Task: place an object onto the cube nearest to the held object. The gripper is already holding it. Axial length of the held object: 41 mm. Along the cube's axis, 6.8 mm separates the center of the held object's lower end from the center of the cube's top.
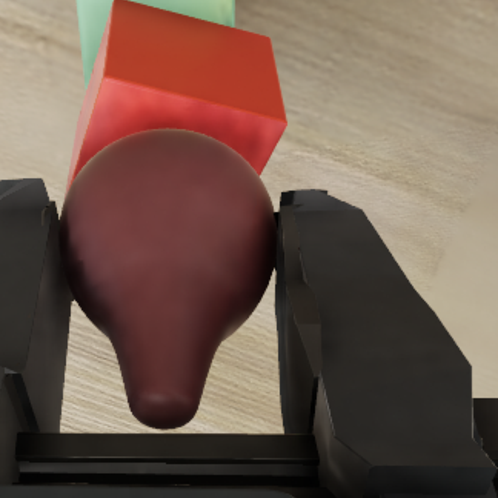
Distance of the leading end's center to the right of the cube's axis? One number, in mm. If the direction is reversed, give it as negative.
0

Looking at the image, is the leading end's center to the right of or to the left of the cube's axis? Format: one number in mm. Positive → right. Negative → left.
0

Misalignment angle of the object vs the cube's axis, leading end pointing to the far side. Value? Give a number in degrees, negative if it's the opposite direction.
-3
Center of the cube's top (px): [167, 173]
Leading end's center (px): [167, 199]
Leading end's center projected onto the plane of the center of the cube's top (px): [167, 174]
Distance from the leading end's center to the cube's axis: 0 mm
